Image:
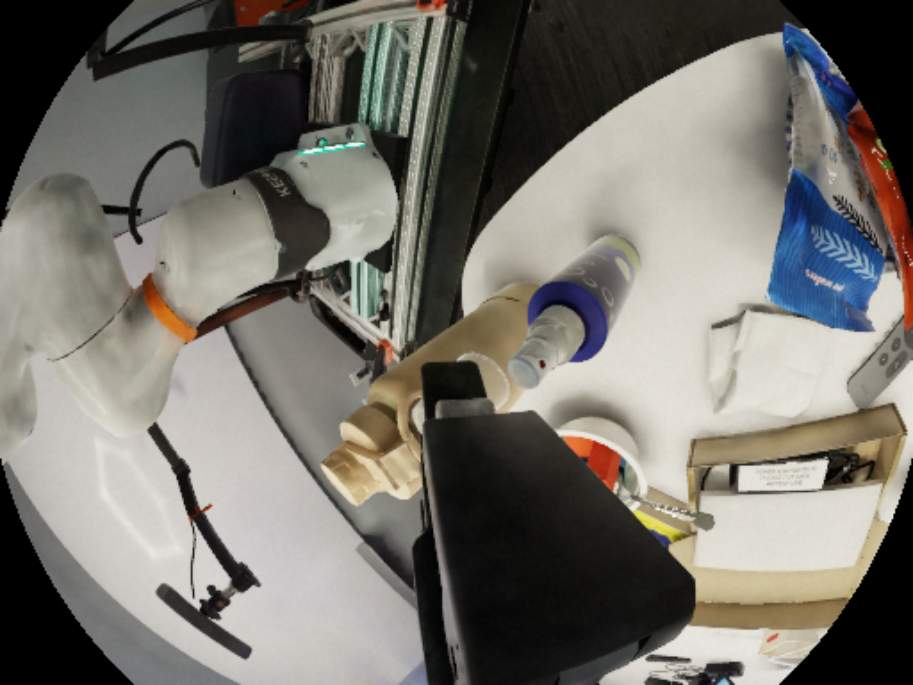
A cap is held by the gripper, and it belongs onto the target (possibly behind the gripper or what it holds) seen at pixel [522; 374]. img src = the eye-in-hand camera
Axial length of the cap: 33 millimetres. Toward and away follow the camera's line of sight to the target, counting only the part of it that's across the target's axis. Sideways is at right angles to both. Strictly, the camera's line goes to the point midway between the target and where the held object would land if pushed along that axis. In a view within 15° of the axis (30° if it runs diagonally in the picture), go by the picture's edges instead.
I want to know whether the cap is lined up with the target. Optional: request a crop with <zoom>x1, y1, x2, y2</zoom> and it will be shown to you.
<zoom>420, 260, 600, 440</zoom>
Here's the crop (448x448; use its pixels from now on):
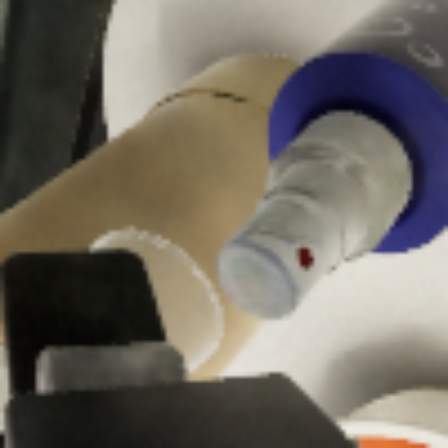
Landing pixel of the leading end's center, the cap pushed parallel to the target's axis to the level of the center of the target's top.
(205, 249)
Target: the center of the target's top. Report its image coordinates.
(256, 282)
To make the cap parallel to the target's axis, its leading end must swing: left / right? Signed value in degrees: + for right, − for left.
1
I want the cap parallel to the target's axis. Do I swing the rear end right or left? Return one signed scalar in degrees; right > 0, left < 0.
-1
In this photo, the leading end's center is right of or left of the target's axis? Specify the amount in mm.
Left, 11.0 mm
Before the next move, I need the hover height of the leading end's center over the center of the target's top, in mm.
16.9 mm
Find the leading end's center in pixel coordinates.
(153, 298)
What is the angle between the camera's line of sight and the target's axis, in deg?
45°
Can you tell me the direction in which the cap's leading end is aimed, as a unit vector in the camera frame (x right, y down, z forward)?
[0.60, -0.47, 0.65]
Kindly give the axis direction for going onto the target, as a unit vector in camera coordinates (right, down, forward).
[0.61, -0.46, 0.64]
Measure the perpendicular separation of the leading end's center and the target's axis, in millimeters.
11.3 mm
